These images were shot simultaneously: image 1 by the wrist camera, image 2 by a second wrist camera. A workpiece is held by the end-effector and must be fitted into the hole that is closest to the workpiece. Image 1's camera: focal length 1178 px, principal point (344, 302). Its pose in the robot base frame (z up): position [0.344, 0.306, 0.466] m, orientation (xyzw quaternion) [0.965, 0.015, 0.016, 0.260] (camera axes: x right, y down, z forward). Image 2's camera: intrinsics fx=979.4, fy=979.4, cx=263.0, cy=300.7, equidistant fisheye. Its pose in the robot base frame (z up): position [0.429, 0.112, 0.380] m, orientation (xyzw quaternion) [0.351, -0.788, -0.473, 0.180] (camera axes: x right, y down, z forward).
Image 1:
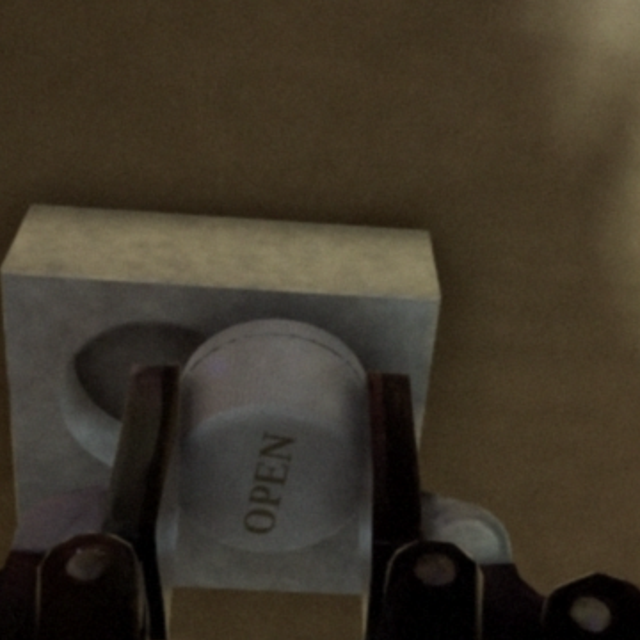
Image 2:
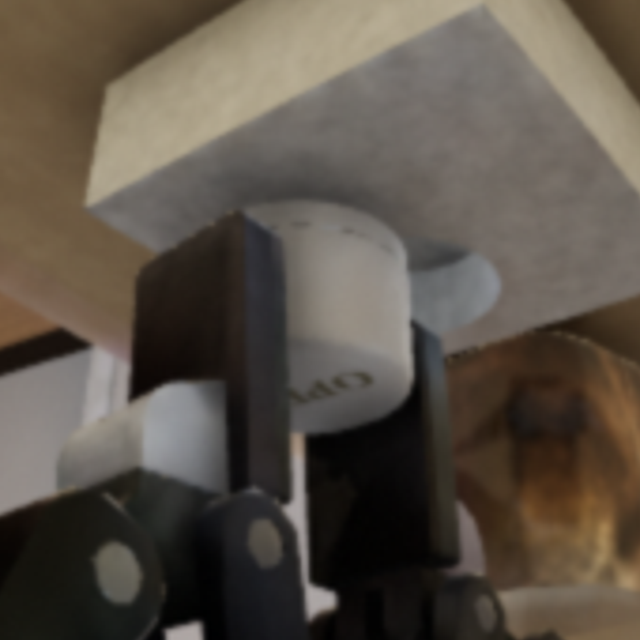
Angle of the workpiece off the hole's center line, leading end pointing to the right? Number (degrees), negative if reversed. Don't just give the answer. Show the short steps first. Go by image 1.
Leading end at (274, 396)
20 mm back along its center line: (269, 479)
If it were straight, that would be at (270, 472)
The difference has a component of 0.0 px to the left
At about 6.67 px/mm, that's 0.0 / 6.67 = 0.0 mm
Its tail end leans asin(0.0 / 20) = 0° that way
Answer: 0
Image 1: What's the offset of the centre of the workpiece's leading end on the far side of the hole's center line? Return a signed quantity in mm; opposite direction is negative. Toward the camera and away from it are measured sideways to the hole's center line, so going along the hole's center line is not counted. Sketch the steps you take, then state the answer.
Image 1: leading end at (274, 396), hole at (155, 402)
Image 2: leading end at (298, 263), hole at (399, 291)
Let g be the gap along the axis, d the offset away from image 1's camera, and s the offset to the right in image 1
s ≈ 19.3 mm
In image 1 it looks -4.4 mm out along the axis: 0.58 g + 0.81 d - 0.07 s = -4.4
In image 2 it looks -4.4 mm out along the axis: 0.87 g - 0.24 d - 0.43 s = -4.4
Solving: g = 2.9 mm, d = -5.8 mm
Answer: -5.8
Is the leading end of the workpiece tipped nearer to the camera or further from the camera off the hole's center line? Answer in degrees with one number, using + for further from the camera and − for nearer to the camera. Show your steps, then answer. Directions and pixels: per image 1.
Leading end at (274, 396)
20 mm back along its center line: (269, 479)
If it were straight, that would be at (270, 472)
The difference has a component of 6.8 px further from the camera
At about 5.28 px/mm, that's 6.8 / 5.28 = 1.3 mm
Its tail end leans asin(1.3 / 20) = 4° that way, so its leading end points nearer to the camera
Answer: -4
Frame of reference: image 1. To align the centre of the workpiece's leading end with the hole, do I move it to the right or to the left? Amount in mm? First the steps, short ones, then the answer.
Leading end at (274, 396), hole at (155, 402)
Gap along the axis ≈ 2.9 mm
Pushed straight in, it lands at (274, 386)
Its miss has a component of 116.0 px to the right
Scale that way ≈ 6.02 px/mm
Offset = 116.0 / 6.02 = 19.3 mm
Answer: 19.3 mm left
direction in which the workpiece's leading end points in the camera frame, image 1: [-0.01, -0.56, 0.83]
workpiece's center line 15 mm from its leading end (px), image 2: (300, 354)
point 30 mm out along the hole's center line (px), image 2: (402, 472)
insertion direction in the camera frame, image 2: [0.05, -0.87, 0.49]
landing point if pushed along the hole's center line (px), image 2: (298, 246)
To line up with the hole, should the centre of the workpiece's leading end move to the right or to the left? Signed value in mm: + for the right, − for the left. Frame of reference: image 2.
+15.4
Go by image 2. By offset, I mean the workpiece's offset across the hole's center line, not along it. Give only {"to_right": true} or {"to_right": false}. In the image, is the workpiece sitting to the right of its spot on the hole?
{"to_right": false}
